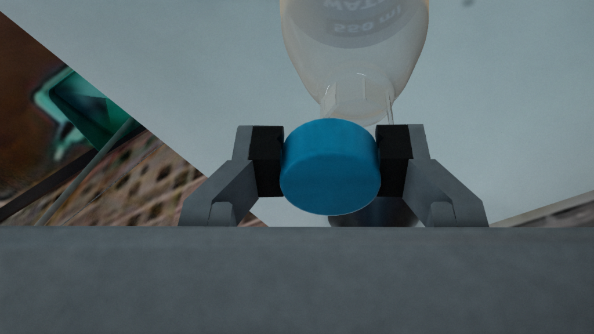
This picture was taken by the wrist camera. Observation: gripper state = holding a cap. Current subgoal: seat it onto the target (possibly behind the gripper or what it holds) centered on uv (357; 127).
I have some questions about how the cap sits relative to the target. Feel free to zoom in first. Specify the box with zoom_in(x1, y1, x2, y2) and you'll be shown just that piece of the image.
zoom_in(210, 30, 440, 260)
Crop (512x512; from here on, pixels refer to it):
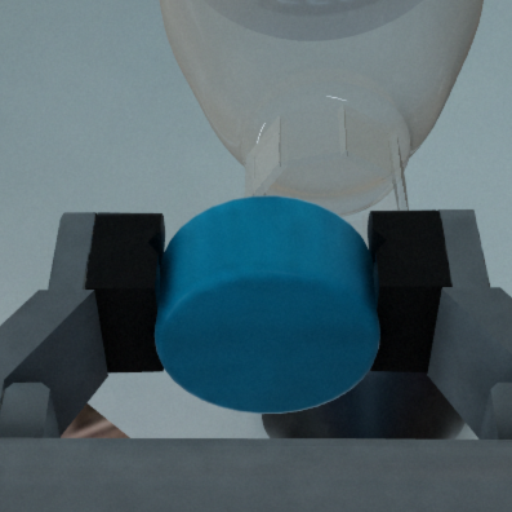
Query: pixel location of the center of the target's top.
[328, 216]
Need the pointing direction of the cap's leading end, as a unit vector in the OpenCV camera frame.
[0.04, -0.74, 0.67]
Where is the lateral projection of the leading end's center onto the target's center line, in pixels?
[330, 272]
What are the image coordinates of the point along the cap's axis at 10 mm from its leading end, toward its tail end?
[266, 322]
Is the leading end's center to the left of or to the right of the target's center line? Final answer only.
Left
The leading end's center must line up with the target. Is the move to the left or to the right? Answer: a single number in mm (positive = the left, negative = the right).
-9
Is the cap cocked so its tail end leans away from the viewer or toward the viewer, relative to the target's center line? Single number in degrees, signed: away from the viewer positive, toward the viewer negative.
1
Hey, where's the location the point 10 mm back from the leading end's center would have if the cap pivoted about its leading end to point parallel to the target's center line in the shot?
[265, 321]
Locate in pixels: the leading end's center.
[266, 270]
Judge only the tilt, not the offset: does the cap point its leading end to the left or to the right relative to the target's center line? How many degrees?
1° left
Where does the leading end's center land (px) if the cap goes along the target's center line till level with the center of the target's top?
[267, 214]
